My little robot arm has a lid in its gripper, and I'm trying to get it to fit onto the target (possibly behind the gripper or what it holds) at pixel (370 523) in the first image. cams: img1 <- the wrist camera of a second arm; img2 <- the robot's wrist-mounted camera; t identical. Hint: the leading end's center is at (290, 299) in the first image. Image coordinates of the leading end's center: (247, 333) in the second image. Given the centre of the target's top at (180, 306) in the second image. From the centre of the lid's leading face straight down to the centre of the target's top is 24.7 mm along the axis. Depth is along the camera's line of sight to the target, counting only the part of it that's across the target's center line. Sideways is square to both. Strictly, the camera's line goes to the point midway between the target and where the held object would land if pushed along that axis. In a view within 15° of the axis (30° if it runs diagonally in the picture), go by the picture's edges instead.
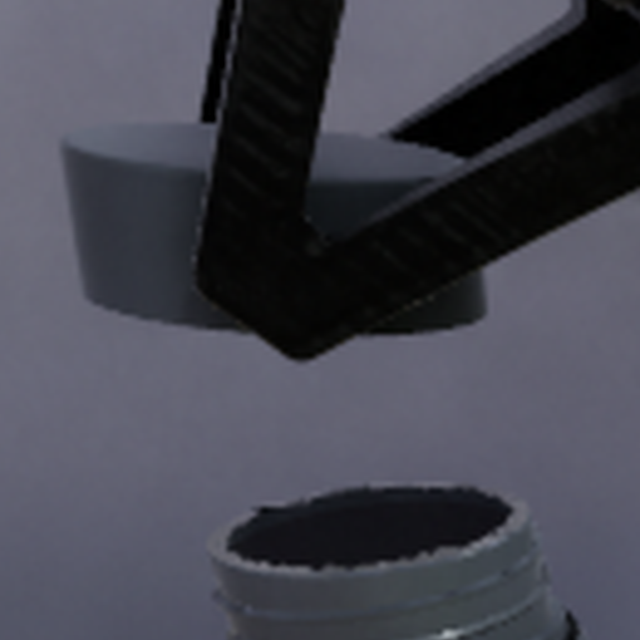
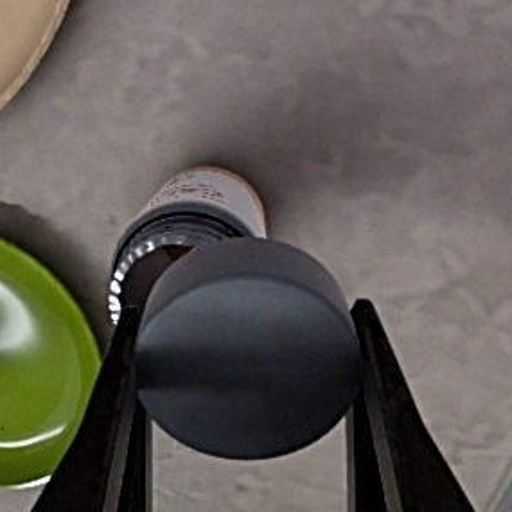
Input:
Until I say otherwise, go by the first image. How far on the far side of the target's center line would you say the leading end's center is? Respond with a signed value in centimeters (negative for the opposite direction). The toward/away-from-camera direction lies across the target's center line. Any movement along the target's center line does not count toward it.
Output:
+1.87
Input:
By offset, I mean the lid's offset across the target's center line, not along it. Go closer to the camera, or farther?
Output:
Closer.
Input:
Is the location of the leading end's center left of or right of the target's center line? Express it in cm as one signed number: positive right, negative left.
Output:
-0.26
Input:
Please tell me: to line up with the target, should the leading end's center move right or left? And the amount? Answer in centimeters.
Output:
Right, 0.26 cm
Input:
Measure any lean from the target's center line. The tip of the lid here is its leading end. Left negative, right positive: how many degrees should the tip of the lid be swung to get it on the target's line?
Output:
8°
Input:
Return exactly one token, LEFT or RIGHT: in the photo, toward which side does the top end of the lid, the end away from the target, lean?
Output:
RIGHT
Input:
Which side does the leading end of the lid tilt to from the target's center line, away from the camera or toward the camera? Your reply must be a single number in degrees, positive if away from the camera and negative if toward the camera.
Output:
-1
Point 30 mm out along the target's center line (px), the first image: (308, 282)
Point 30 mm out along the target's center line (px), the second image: (165, 354)
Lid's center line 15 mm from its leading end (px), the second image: (247, 371)
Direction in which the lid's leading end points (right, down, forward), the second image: [0.06, -0.52, 0.85]
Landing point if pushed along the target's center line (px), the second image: (247, 296)
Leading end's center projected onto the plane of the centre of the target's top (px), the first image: (340, 489)
